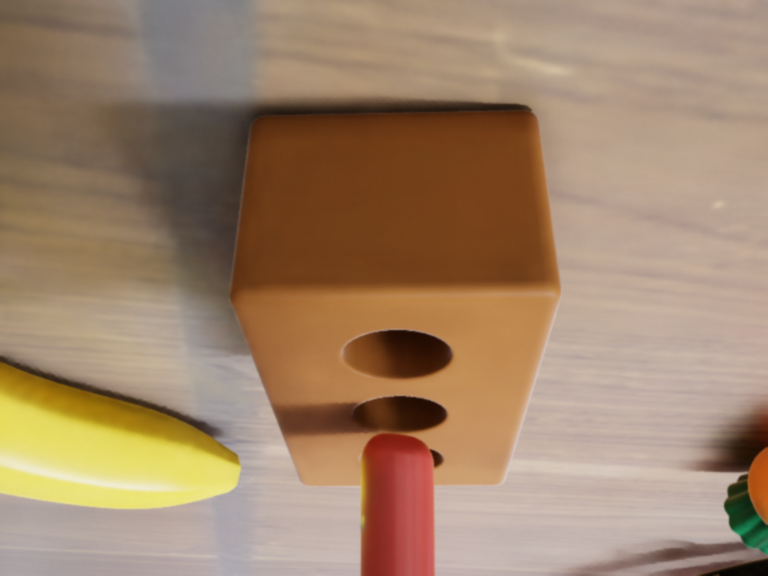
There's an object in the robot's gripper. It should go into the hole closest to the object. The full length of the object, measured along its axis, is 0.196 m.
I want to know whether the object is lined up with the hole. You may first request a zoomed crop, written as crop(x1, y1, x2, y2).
crop(280, 300, 540, 560)
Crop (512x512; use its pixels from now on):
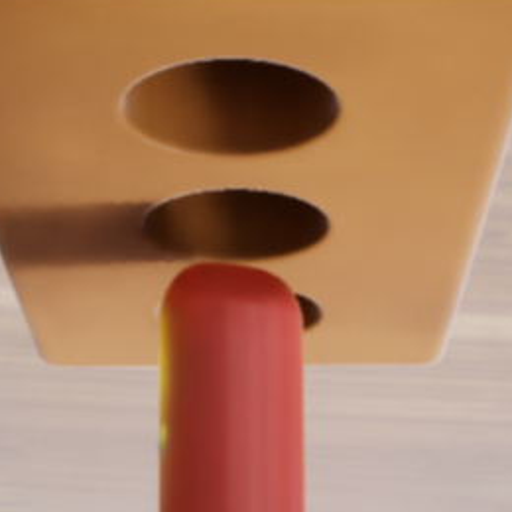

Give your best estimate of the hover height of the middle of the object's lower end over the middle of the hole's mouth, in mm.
4.5 mm

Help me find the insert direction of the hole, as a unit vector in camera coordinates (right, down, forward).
[0.00, -0.85, 0.53]

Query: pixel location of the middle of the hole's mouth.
(235, 227)

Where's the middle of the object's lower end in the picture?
(230, 268)

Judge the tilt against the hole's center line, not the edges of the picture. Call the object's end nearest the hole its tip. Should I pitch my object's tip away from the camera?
Yes.

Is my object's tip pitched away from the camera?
No.

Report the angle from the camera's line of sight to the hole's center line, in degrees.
67°

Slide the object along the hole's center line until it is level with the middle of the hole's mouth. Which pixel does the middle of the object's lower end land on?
(230, 228)

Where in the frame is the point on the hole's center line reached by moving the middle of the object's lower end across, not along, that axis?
(235, 267)

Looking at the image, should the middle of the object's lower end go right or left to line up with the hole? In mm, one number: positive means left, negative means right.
-0.5

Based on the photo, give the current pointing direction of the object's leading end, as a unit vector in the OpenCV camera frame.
[0.08, -0.89, 0.44]

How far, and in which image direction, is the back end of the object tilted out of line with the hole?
5° to the left

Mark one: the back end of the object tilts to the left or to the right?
left
